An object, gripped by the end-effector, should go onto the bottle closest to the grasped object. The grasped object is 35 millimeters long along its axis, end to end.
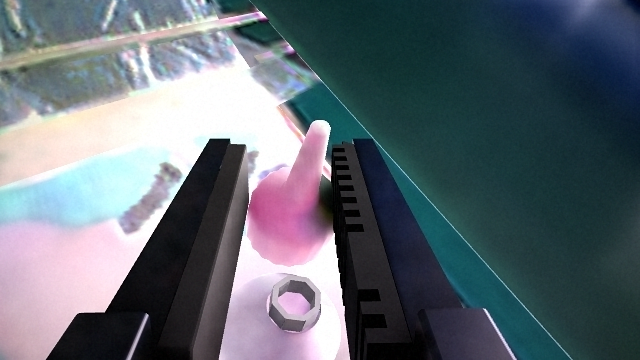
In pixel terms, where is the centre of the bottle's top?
(296, 297)
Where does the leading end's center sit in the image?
(288, 227)
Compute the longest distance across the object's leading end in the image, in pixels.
86 px
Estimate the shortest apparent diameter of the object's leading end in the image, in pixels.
80 px
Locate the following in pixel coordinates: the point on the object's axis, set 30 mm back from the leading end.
(312, 144)
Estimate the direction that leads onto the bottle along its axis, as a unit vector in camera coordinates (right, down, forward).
[-0.21, 0.63, 0.75]
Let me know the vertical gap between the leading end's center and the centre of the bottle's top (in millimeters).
34.4 mm
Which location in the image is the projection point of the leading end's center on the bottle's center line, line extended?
(327, 216)
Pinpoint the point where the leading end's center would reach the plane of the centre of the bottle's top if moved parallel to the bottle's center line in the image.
(264, 309)
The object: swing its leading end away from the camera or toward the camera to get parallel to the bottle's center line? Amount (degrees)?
Toward, 12°
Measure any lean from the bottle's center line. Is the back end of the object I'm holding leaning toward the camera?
Yes.
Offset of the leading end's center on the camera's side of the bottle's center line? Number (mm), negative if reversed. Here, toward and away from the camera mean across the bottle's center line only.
5.8
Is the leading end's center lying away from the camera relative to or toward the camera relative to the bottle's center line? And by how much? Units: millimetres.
Toward, 5.8 mm
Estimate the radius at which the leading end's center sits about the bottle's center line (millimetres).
8.6 mm
